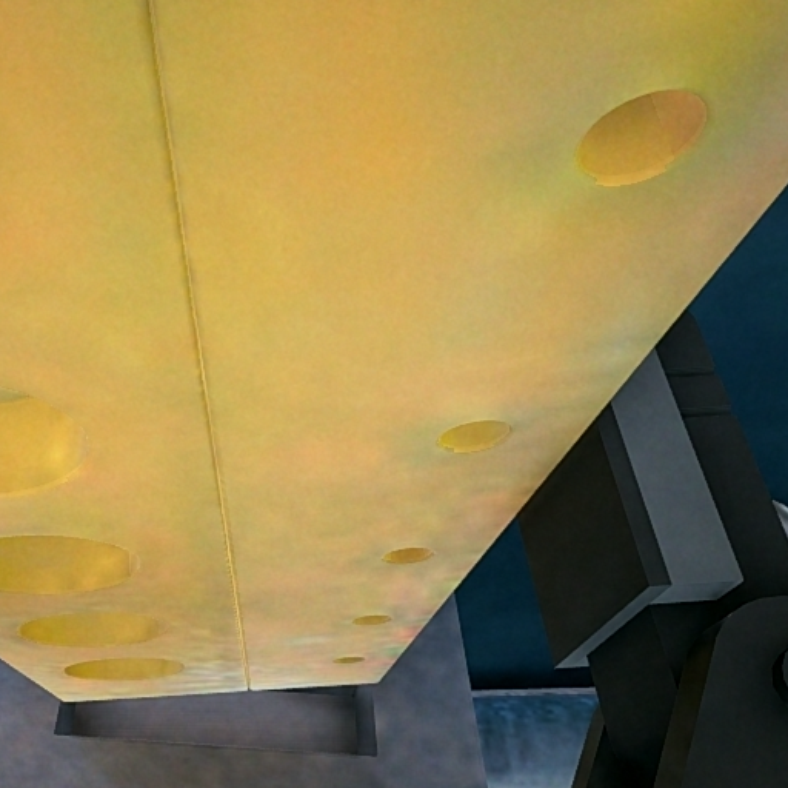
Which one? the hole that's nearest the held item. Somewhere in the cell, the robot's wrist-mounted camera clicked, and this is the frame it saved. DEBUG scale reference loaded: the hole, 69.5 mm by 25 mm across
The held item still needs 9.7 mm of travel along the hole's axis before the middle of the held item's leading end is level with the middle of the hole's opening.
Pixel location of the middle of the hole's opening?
[218, 691]
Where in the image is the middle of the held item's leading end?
[217, 637]
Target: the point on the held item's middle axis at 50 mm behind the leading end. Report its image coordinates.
[203, 573]
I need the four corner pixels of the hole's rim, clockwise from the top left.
[73, 632], [369, 652], [377, 756], [53, 734]
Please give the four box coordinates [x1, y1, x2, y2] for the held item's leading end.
[63, 575, 378, 702]
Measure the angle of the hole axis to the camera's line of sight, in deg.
27°
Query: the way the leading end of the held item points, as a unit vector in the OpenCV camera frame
[0.04, 0.42, 0.90]
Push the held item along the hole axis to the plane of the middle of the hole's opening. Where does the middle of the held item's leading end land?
[216, 659]
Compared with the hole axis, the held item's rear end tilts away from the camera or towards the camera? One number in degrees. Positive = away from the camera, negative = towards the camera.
-19
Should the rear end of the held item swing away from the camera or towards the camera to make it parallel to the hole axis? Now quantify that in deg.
away, 19°
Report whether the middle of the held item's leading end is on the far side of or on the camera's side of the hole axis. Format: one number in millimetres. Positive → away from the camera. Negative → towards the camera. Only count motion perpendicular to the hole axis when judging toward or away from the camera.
+7.9
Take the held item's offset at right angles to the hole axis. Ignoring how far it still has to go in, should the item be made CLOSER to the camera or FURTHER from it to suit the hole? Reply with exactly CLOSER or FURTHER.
CLOSER
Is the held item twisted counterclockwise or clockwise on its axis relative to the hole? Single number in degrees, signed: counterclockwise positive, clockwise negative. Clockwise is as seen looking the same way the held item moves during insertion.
+6
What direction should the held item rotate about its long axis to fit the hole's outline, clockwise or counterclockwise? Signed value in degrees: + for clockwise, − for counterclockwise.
+6
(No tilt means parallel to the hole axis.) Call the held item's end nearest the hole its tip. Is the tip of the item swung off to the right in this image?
Yes.
